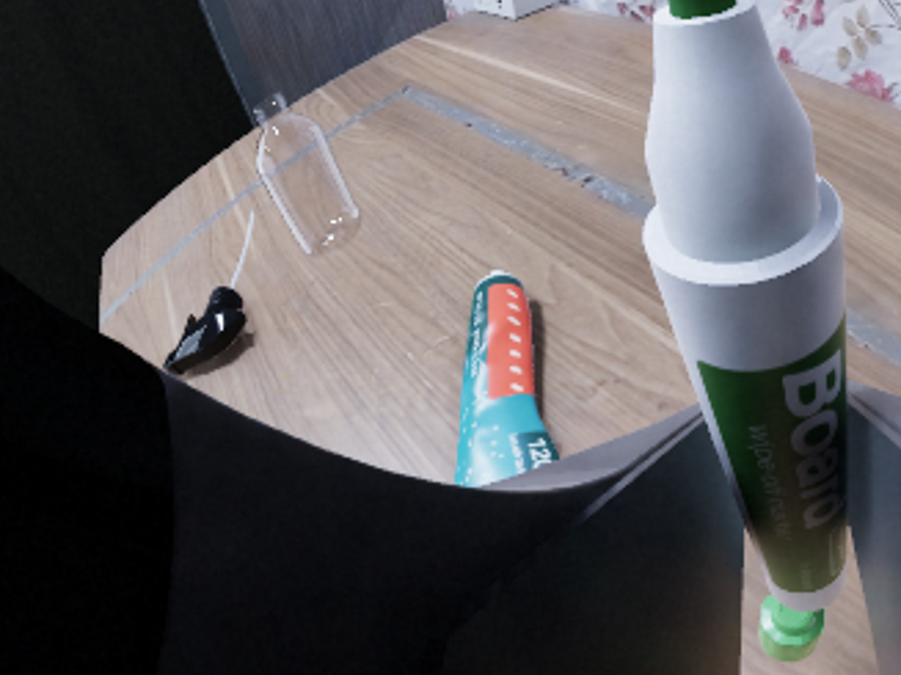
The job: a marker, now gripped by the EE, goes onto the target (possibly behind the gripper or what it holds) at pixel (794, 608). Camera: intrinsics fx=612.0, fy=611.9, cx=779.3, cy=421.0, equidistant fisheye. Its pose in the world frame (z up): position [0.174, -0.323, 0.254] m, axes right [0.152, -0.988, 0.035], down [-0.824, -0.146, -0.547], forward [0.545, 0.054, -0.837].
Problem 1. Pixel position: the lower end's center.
[806, 574]
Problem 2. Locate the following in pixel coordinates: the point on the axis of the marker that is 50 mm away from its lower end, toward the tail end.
[785, 458]
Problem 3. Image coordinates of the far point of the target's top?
[799, 588]
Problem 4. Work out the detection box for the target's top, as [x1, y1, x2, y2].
[773, 587, 816, 628]
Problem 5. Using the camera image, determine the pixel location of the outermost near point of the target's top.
[790, 628]
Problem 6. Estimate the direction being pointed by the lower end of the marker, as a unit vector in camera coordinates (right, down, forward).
[0.10, 0.55, 0.83]
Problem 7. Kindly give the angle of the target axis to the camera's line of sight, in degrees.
16.1°
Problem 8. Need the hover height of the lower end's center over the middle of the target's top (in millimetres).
20 mm
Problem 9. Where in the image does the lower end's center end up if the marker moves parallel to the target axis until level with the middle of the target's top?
[800, 601]
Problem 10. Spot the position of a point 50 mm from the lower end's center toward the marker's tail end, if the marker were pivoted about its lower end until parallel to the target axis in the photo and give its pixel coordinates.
[833, 460]
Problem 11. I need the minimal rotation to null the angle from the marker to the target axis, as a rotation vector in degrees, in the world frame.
[8, 1, 0]
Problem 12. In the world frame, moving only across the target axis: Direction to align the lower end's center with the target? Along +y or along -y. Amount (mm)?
+y, 1 mm
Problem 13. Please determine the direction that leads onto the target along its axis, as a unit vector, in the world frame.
[0.00, 0.00, -1.00]
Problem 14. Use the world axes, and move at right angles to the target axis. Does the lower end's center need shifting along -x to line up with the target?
yes
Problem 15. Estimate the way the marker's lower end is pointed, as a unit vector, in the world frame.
[0.01, -0.13, -0.99]
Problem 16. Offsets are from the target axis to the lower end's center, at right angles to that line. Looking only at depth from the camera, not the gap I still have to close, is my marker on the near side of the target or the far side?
It's on the far side.
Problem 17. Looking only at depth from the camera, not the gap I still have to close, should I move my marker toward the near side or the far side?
Toward the near side.
